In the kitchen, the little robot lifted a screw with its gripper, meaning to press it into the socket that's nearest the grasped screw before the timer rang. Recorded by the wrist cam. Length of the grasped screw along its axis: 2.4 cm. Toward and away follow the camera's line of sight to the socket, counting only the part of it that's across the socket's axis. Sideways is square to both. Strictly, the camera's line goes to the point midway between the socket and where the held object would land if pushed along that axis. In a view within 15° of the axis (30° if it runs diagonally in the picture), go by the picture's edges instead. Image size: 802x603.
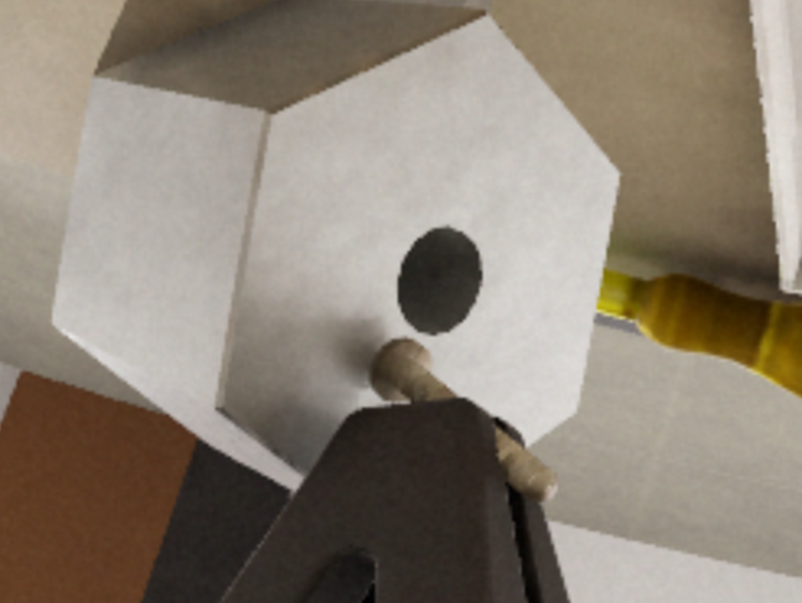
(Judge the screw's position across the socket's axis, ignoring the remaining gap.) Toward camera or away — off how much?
3.3 mm toward the camera.

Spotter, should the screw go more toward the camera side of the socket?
No

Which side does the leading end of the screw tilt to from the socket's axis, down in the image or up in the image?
up
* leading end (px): (392, 363)
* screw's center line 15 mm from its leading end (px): (483, 439)
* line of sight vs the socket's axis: 42 deg
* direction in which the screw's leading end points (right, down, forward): [-0.57, -0.28, 0.77]

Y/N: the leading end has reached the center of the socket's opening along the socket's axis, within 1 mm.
yes
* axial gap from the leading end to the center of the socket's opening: 1.0 mm
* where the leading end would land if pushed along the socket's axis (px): (386, 361)
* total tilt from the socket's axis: 13 deg
